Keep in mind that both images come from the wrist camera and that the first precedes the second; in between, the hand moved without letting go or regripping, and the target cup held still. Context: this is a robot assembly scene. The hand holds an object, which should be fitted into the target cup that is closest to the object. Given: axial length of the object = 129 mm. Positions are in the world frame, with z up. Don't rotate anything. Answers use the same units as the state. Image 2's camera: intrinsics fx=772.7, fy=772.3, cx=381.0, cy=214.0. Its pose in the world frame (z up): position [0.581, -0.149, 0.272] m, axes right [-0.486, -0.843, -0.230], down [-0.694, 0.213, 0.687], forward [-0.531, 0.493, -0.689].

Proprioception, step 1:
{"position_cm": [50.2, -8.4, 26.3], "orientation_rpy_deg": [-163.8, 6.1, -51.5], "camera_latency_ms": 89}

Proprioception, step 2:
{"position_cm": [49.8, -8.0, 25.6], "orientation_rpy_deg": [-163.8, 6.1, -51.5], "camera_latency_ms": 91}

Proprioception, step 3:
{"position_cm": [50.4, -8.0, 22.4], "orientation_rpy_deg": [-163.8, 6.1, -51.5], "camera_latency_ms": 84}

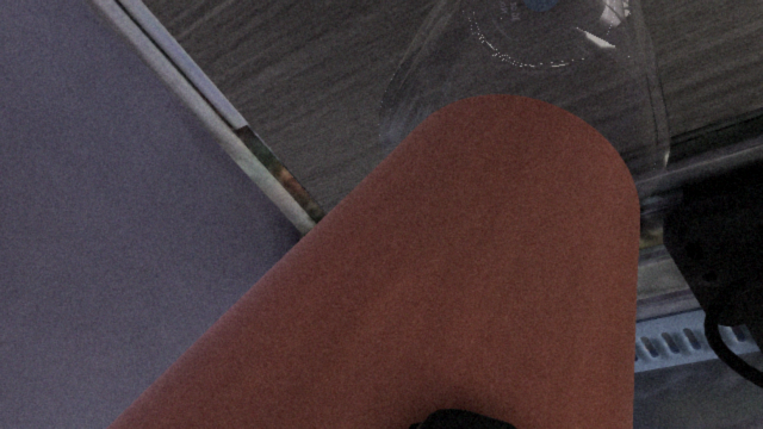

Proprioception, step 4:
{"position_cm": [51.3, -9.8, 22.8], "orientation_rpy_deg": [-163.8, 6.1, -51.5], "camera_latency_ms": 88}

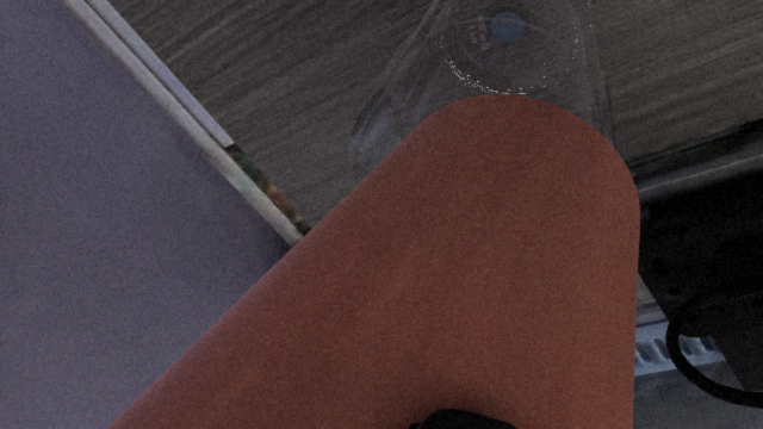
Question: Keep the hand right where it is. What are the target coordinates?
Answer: [51.3, -9.8, 22.8]
